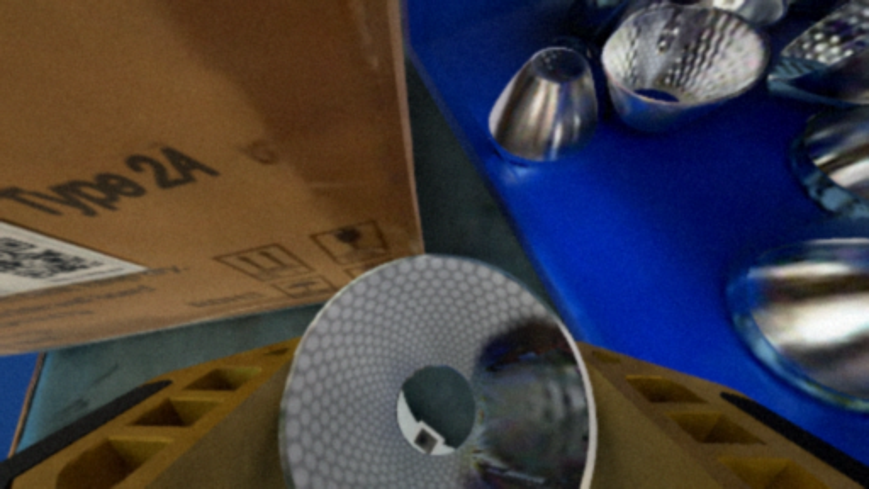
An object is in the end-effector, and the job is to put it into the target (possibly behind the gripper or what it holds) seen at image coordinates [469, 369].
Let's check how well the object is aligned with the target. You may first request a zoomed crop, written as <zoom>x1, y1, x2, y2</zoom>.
<zoom>250, 99, 640, 489</zoom>
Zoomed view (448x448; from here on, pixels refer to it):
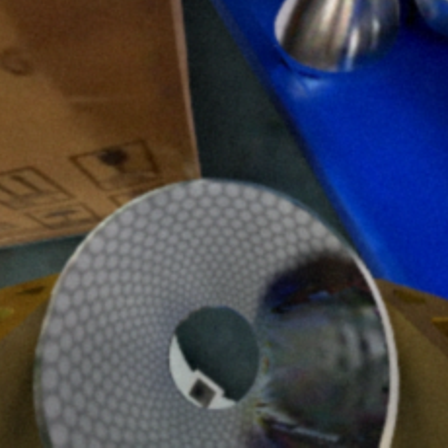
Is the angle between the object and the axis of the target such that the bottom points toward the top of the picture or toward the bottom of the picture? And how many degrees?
down, 10°
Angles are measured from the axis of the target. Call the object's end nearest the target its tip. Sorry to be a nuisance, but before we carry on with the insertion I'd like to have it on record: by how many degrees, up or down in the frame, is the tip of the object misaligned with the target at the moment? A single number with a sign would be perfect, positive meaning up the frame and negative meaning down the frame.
-10°
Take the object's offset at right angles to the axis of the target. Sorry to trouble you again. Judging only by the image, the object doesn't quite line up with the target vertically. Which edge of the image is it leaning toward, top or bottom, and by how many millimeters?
Bottom, 15 mm
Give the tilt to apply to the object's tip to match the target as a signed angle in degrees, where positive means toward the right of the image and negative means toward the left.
+4°
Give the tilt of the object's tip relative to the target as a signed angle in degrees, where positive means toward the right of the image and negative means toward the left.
-4°
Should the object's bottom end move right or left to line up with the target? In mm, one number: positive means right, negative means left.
14
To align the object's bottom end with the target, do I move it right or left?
right
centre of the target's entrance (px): (252, 310)
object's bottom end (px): (214, 354)
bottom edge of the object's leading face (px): (214, 417)
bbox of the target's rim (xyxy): [169, 228, 338, 410]
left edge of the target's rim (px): (169, 310)
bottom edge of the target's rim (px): (256, 410)
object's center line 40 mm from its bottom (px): (215, 328)
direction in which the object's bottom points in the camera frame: [0.00, 0.58, 0.82]
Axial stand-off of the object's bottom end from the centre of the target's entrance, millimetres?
Hard to tell from nearly end-on: about 29 to 46 mm. A side view would settle it.
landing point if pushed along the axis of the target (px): (219, 349)
